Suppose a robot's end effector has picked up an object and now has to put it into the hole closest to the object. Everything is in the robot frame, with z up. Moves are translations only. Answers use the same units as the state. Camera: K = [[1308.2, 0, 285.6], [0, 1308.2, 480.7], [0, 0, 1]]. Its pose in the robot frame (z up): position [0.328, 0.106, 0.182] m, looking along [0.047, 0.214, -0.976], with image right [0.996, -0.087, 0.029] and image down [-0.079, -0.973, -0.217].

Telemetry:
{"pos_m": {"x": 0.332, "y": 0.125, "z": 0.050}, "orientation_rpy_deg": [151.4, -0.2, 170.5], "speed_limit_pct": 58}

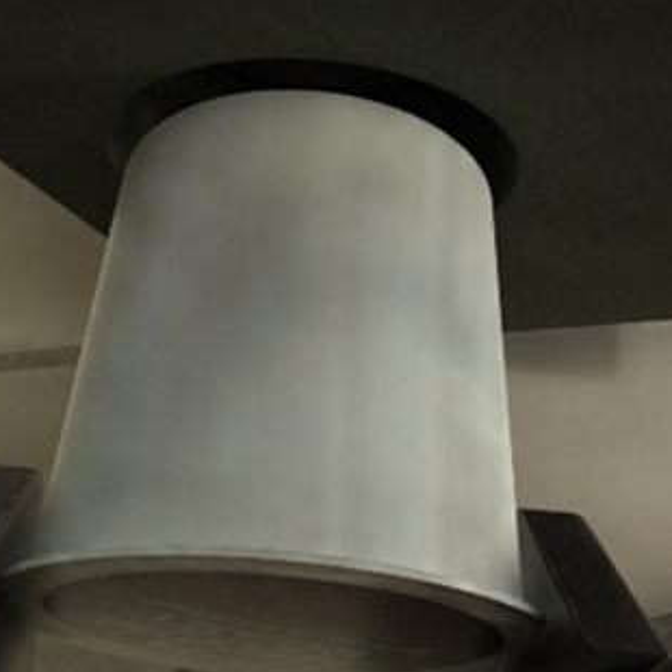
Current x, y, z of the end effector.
{"x": 0.332, "y": 0.125, "z": 0.050}
